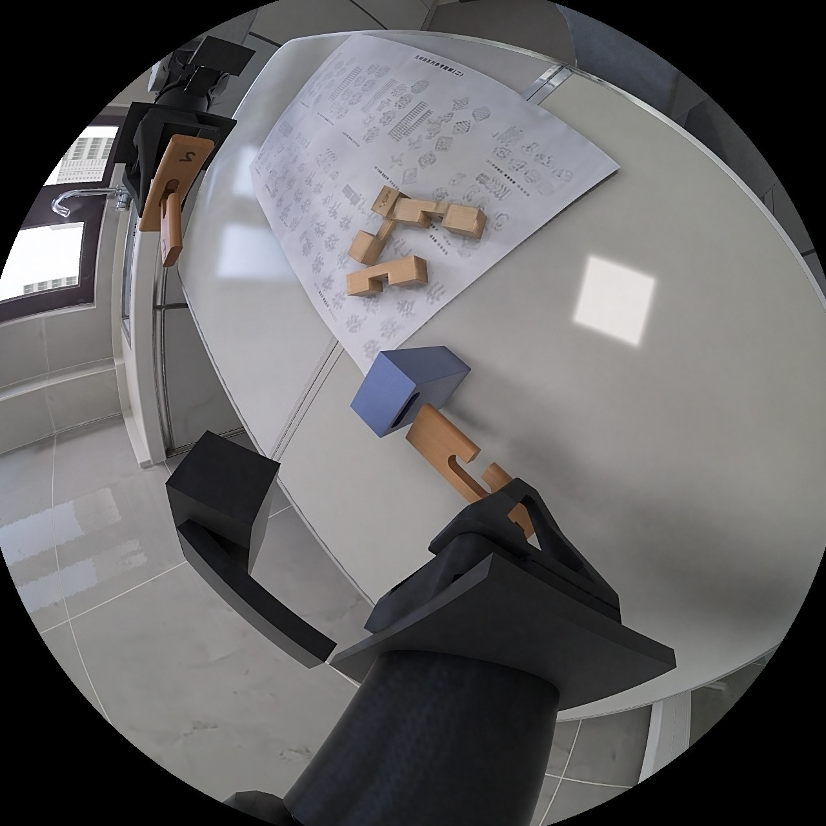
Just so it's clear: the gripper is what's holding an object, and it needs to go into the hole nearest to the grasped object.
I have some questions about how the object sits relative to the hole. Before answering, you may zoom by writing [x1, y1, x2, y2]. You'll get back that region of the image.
[350, 340, 570, 560]
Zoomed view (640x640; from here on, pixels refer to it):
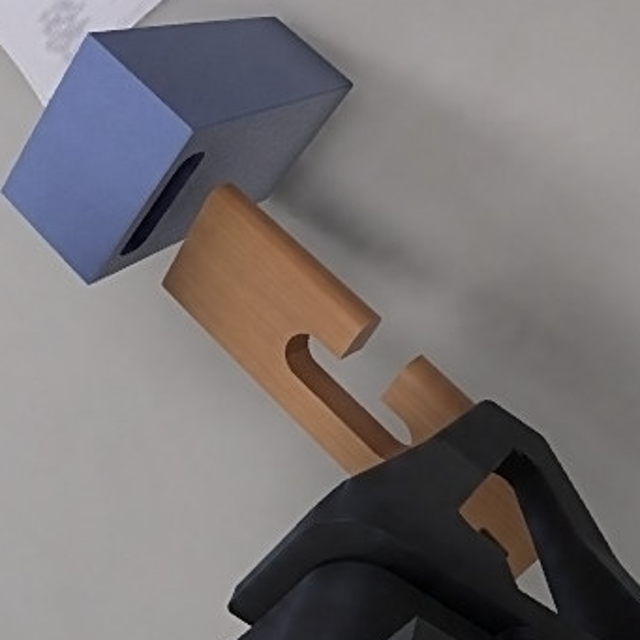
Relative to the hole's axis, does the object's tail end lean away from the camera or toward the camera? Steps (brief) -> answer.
If it were straight, the object would be seen about 77° from end-on
It's seen about 65° from end-on
Its tail end leans 77 - 65 = 12° toward the camera, so its leading end points away from the camera
So: toward
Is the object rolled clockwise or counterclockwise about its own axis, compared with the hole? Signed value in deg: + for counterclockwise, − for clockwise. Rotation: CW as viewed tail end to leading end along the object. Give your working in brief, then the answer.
Across its leading end, its midline runs from (170, 286) to (226, 183)
Matched to the hole, that would run from (170, 286) to (227, 183)
So it's rolled about 0°
So: 0
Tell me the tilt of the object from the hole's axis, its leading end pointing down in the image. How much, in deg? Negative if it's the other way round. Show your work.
Leading end at (197, 237)
50 mm back along its center line: (372, 404)
If it were straight, that would be at (372, 408)
The difference has a component of 2.6 px up in the image
At about 5.2 px/mm, that's 2.6 / 5.2 = 0.5 mm
Its tail end leans asin(0.5 / 50) = 1° that way, so its leading end points down in the image
So: +1
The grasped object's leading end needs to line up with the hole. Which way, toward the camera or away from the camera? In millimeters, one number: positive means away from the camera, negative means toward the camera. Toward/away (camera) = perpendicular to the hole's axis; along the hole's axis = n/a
-8.2
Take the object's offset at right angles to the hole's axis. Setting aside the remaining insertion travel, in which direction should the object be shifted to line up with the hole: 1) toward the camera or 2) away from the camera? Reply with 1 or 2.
1
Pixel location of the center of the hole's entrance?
(161, 205)
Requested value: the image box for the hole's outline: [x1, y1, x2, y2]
[120, 151, 204, 255]
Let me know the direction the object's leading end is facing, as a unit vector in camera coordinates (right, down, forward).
[-0.64, -0.61, 0.46]
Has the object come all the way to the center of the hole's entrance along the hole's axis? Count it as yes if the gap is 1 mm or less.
no
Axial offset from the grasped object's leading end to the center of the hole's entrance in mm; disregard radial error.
7.9 mm
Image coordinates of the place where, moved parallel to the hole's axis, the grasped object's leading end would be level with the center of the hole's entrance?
(171, 211)
